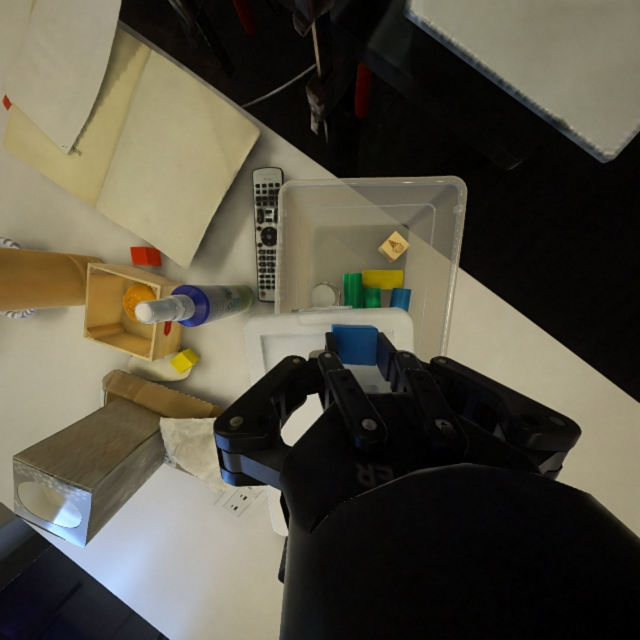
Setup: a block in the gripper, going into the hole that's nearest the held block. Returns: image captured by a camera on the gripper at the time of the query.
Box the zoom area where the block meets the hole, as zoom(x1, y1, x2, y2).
zoom(290, 290, 420, 420)
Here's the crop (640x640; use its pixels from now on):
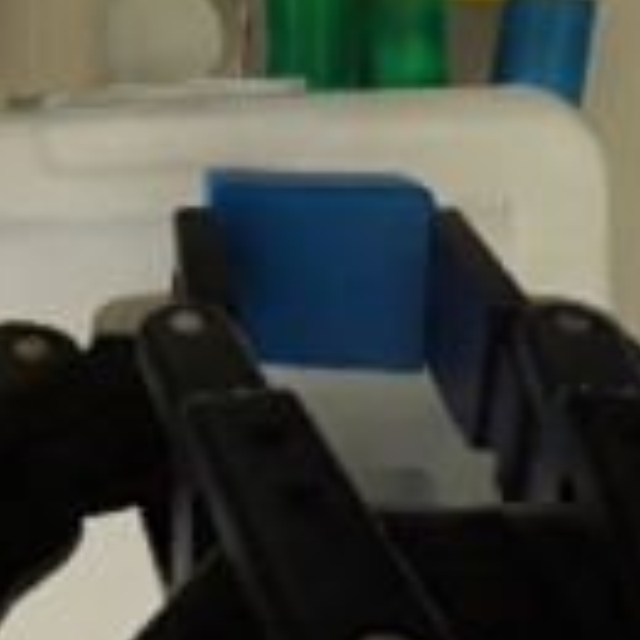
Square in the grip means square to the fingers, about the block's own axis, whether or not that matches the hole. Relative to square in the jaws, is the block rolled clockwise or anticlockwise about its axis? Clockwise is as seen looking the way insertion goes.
clockwise
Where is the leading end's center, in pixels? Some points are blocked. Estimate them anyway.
[304, 353]
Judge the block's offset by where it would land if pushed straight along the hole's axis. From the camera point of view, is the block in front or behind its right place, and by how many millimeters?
Behind, 5.1 mm
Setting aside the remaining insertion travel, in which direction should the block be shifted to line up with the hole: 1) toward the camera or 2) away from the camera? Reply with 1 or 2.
1
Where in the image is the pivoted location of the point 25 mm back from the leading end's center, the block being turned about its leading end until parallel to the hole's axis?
[310, 207]
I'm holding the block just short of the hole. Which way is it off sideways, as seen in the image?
Left.
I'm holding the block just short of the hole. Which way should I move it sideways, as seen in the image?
Right.
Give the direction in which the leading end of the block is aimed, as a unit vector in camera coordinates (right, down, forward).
[-0.02, 0.99, 0.14]
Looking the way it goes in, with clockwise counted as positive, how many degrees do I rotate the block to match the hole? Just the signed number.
-8
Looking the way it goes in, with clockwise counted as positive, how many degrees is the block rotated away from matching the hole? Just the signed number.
+8
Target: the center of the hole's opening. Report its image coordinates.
[339, 493]
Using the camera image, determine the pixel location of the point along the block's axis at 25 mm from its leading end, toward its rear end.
[311, 206]
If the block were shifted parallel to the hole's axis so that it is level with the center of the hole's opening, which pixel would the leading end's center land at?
[299, 475]
